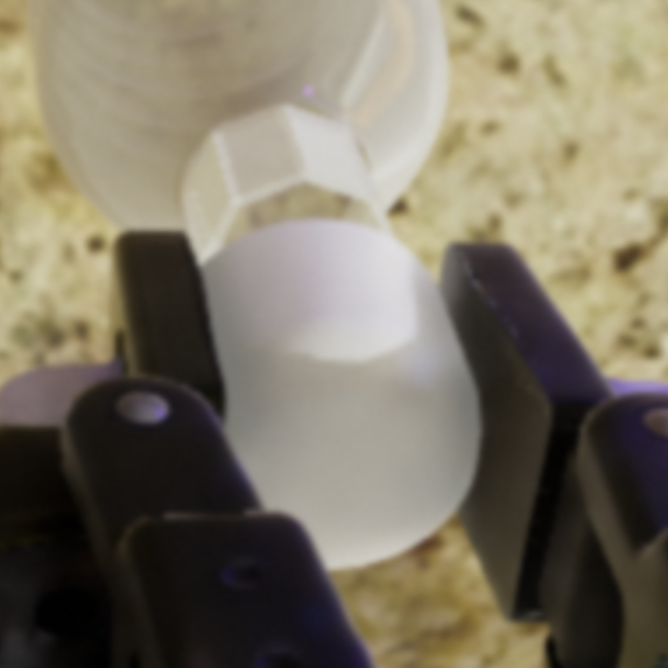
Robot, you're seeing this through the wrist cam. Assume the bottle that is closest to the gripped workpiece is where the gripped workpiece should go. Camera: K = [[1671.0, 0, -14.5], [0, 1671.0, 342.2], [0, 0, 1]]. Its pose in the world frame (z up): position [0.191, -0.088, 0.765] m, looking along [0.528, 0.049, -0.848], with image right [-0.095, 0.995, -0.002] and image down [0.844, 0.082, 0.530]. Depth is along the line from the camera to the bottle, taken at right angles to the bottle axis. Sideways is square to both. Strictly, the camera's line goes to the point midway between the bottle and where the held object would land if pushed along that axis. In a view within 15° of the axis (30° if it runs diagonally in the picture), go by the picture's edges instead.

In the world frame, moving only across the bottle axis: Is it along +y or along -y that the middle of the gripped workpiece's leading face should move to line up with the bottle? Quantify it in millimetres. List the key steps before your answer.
Move right ≈ 2.1 mm, along [-0.43, 0.90, 0.00]
Move farther from the camera ≈ 4.2 mm, along [0.90, 0.43, 0.00]
y: 2.1 × 0.9 + 4.2 × 0.43 = 3.7 mm
So: 3.7 mm +y
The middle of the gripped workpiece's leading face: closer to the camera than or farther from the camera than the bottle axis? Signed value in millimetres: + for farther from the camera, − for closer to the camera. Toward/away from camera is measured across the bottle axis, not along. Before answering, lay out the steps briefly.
Leading end at [304, 340], bottle at [300, 261]
Gap along the axis ≈ 22.4 mm
Pushed straight on, it lands at [273, 237]
Its miss has a component of 31.7 px closer to the camera
Scale that way ≈ 7.54 px/mm
Offset = 31.7 / 7.54 = 4.2 mm
So: -4.2
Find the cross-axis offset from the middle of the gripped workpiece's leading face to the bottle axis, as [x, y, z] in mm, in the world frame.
[2.9, 3.7, 0.0]
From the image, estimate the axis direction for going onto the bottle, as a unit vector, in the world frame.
[0.00, 0.00, -1.00]
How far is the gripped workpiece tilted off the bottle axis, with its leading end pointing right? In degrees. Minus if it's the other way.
+1
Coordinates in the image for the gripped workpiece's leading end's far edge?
[338, 449]
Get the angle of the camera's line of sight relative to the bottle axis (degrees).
31
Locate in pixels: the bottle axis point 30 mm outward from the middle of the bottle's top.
[347, 409]
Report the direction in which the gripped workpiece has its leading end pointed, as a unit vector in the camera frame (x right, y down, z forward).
[0.02, -0.52, 0.85]
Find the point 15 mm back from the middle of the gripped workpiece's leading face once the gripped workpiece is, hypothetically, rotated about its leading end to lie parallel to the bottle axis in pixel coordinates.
[329, 424]
